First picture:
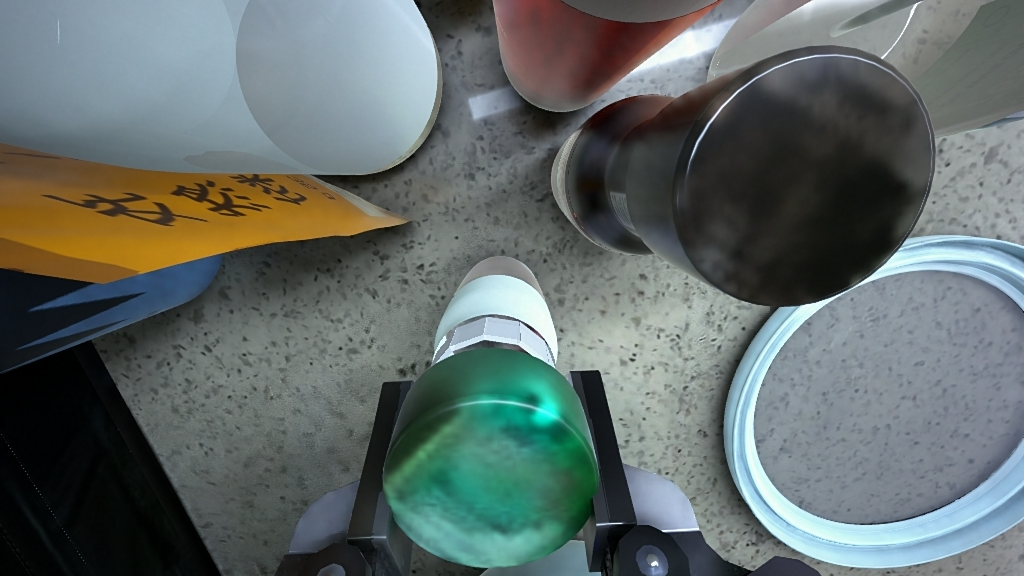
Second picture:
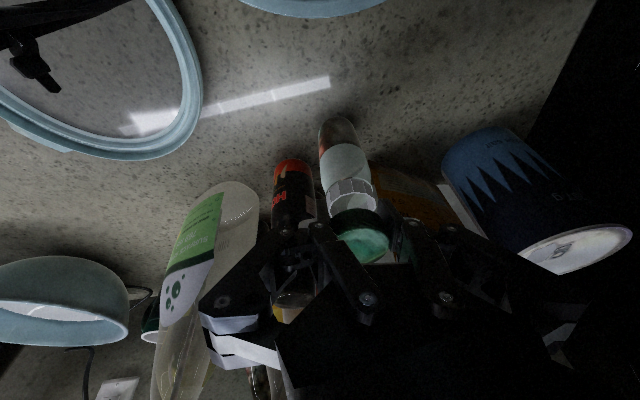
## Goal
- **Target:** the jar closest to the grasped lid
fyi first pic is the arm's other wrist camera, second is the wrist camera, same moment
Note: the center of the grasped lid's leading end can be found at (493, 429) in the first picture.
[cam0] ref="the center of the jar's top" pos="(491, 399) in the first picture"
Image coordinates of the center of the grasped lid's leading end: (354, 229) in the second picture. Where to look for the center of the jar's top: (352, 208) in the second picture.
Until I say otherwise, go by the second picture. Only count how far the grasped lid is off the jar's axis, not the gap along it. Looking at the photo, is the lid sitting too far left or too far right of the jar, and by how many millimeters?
Too far left, 1.7 mm

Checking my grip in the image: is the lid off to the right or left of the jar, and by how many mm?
Left, 1.7 mm

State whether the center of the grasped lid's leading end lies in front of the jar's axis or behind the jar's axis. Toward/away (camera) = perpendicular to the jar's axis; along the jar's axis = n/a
Behind

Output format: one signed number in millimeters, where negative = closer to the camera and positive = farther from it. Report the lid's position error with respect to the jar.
1.6

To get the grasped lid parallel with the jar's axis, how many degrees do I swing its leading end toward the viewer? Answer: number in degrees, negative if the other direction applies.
7

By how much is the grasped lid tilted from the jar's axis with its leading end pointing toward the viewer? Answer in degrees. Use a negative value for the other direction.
-7

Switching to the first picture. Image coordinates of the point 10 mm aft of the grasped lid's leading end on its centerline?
(492, 462)

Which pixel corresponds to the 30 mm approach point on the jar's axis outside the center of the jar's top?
(484, 476)

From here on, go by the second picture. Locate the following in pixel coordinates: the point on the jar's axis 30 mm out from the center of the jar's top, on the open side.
(359, 243)

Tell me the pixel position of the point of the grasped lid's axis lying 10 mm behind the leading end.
(356, 240)

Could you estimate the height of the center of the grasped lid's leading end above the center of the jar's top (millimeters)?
17.3 mm

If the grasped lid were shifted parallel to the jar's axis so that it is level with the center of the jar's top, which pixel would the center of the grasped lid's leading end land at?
(350, 210)

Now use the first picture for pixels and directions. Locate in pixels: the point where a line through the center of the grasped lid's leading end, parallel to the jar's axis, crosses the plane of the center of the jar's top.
(496, 392)

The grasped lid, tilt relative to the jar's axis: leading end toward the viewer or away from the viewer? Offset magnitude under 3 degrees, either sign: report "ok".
Toward

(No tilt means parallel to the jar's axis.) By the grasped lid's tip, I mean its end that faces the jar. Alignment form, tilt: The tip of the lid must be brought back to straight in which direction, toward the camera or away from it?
The tip must be brought back 6° away from the camera.

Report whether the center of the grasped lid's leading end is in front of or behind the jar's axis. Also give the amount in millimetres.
In front, 2.2 mm

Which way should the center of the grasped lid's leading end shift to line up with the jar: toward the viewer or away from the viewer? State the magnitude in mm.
Away, 2.2 mm
